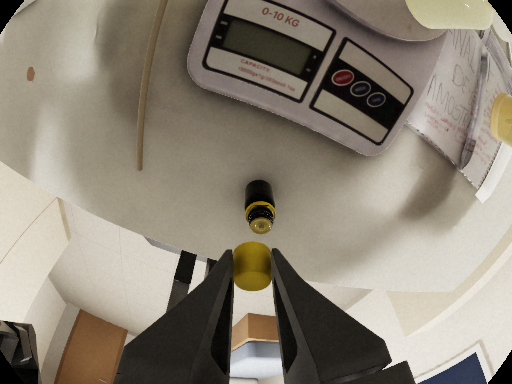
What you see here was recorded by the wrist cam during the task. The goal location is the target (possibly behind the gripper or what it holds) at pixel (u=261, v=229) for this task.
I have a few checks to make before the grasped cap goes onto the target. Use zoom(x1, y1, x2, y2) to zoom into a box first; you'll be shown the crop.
zoom(210, 170, 340, 300)
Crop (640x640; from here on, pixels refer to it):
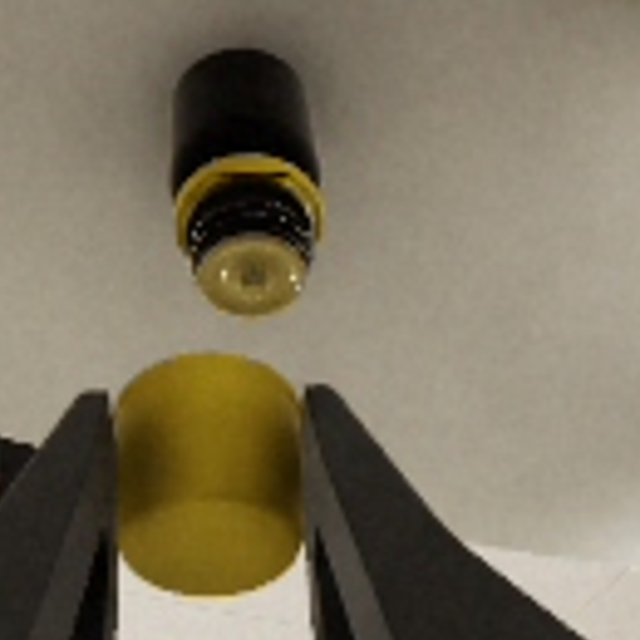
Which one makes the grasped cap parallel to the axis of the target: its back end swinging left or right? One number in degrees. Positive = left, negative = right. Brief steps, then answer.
Leading end at (207, 419)
10 mm back along its center line: (209, 485)
If it were straight, that would be at (209, 488)
The difference has a component of 0.0 px left
At about 9.29 px/mm, that's 0.0 / 9.29 = 0.0 mm
Its back end leans asin(0.0 / 10) = 0° that way
Answer: 0
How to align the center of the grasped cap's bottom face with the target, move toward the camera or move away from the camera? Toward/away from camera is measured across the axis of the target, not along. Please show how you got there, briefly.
Leading end at (207, 419), target at (253, 293)
Gap along the axis ≈ 28.9 mm
Pushed straight on, it lands at (204, 257)
Its miss has a component of 38.3 px toward the camera
Scale that way ≈ 5.39 px/mm
Offset = 38.3 / 5.39 = 7.1 mm
Answer: away
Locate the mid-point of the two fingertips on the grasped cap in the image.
(207, 430)
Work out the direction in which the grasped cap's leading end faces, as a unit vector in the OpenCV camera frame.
[-0.03, -0.49, 0.87]
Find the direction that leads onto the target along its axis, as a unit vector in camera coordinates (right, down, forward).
[-0.03, -0.53, 0.85]
